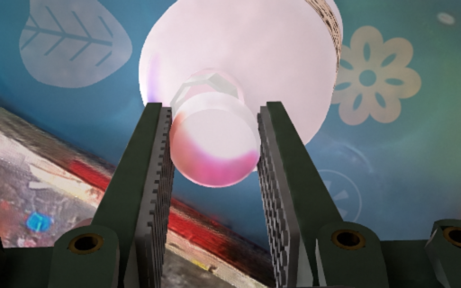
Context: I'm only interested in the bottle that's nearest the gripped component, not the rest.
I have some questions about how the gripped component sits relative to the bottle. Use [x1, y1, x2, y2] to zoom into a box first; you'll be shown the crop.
[140, 10, 340, 210]
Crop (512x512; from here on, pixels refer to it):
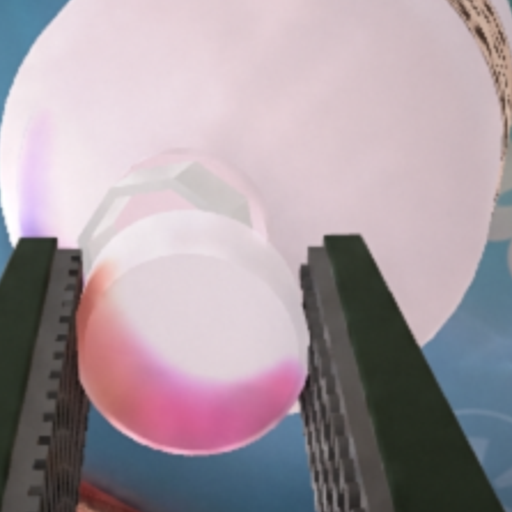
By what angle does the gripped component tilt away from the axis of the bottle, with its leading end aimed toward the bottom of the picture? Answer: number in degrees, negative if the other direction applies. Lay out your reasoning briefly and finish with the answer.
Leading end at [192, 313]
10 mm back along its center line: [192, 337]
If it were straight, that would be at [172, 338]
The difference has a component of 1.5 px toward the top of the picture
At about 8.04 px/mm, that's 1.5 / 8.04 = 0.2 mm
Its rear end leans asin(0.2 / 10) = 1° that way, so its leading end points toward the bottom of the picture
Answer: 1
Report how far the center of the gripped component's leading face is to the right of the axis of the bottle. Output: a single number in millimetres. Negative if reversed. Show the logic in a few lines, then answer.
Leading end at [192, 313], bottle at [158, 261]
Gap along the axis ≈ 8.4 mm
Pushed straight on, it lands at [207, 295]
Its miss has a component of 48.8 px to the right
Scale that way ≈ 7.39 px/mm
Offset = 48.8 / 7.39 = 6.6 mm
Answer: 6.6
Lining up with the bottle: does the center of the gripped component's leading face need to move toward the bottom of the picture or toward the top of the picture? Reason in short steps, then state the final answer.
Leading end at [192, 313], bottle at [158, 261]
Gap along the axis ≈ 8.4 mm
Pushed straight on, it lands at [207, 295]
Its miss has a component of 31.4 px toward the bottom of the picture
Scale that way ≈ 7.36 px/mm
Offset = 31.4 / 7.36 = 4.3 mm
Answer: up
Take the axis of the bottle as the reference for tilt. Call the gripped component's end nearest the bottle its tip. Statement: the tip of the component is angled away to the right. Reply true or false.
false
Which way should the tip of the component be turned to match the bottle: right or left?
Right
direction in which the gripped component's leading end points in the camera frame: [-0.03, -0.30, 0.95]
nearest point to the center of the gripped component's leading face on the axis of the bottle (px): [140, 278]
